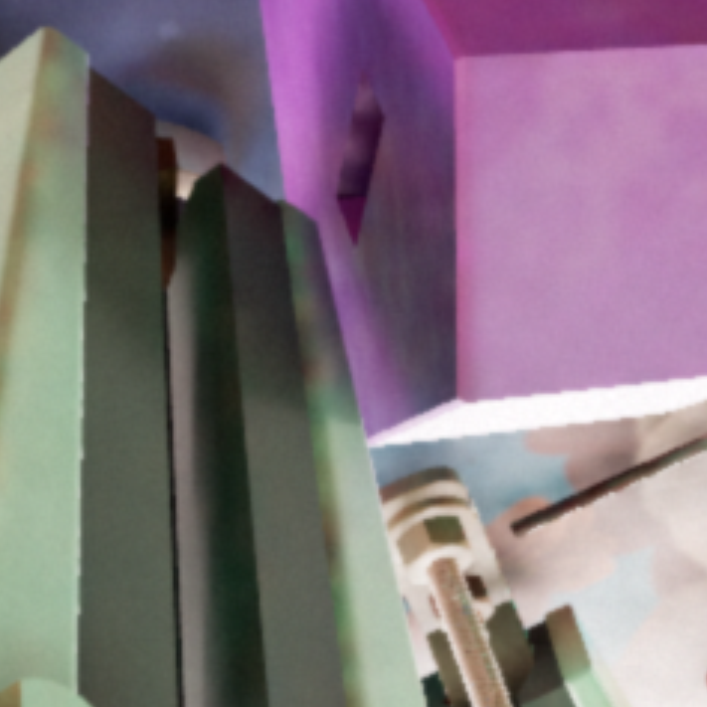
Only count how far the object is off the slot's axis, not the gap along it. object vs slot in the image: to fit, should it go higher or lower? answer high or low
high

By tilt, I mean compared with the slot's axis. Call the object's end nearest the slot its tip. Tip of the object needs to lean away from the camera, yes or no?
Yes

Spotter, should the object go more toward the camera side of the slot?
Yes

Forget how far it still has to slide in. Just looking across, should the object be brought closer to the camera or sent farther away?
closer
